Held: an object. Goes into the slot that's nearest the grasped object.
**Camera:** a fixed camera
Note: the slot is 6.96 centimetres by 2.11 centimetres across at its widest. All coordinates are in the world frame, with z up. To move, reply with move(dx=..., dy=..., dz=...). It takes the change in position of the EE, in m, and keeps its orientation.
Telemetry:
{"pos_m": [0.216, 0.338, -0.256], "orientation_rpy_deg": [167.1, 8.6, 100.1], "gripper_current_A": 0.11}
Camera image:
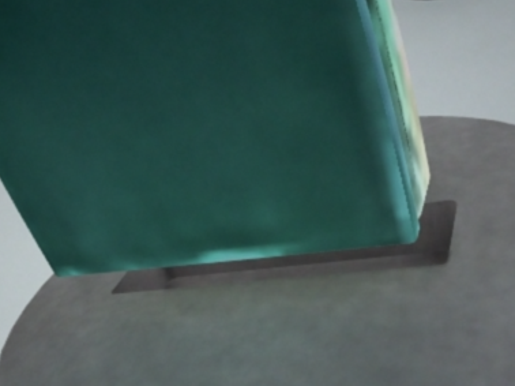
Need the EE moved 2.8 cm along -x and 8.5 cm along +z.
move(dx=-0.028, dy=0.000, dz=0.085)
